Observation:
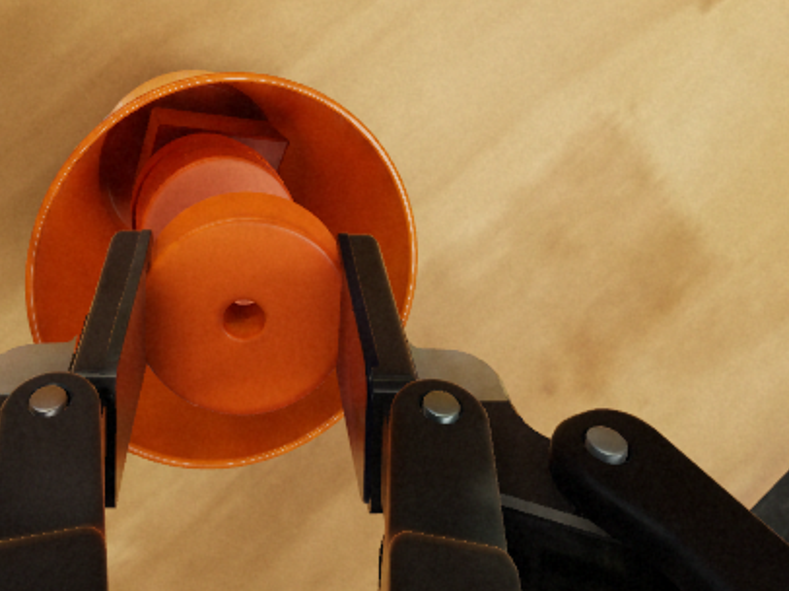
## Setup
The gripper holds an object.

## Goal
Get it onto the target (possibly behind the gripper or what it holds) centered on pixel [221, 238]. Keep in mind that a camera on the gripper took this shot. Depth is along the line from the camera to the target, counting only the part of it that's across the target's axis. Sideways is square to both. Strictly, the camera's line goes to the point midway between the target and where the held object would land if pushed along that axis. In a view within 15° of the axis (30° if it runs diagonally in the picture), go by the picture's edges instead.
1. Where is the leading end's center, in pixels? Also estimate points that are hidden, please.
[244, 285]
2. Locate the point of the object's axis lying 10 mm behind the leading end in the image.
[244, 320]
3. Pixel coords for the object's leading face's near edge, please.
[206, 196]
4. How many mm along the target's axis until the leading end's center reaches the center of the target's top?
34 mm
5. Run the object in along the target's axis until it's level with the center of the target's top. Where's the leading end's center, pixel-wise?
[219, 222]
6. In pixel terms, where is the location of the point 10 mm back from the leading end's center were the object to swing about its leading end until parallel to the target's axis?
[254, 309]
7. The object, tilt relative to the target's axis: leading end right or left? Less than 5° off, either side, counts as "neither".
right
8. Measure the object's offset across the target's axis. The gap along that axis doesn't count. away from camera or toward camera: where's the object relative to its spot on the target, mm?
toward camera, 4 mm
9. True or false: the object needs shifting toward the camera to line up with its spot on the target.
False
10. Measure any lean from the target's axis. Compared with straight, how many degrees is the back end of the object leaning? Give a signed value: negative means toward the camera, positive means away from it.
+6°
